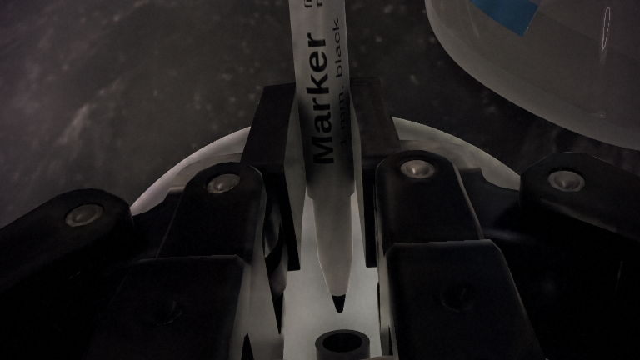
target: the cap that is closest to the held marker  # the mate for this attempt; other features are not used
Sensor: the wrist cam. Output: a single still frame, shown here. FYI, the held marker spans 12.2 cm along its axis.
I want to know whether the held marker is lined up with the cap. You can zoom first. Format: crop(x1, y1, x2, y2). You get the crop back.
crop(250, 170, 440, 360)
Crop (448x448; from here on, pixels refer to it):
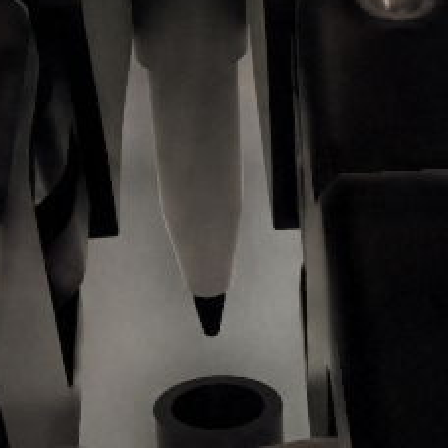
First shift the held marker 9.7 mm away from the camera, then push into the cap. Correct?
Not yet. That move goes the wrong way. Tilt the held marker's rear end 15.4 degrees away from the camera, pivoting on its leading end. Move the held marker 9.7 mm towards the camera. Then guide it straight in.
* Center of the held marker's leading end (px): (212,335)
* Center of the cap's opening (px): (217,406)
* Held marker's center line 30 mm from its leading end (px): (193,92)
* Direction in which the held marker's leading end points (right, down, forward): [0.07, 0.88, 0.46]
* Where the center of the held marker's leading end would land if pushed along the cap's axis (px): (213,362)
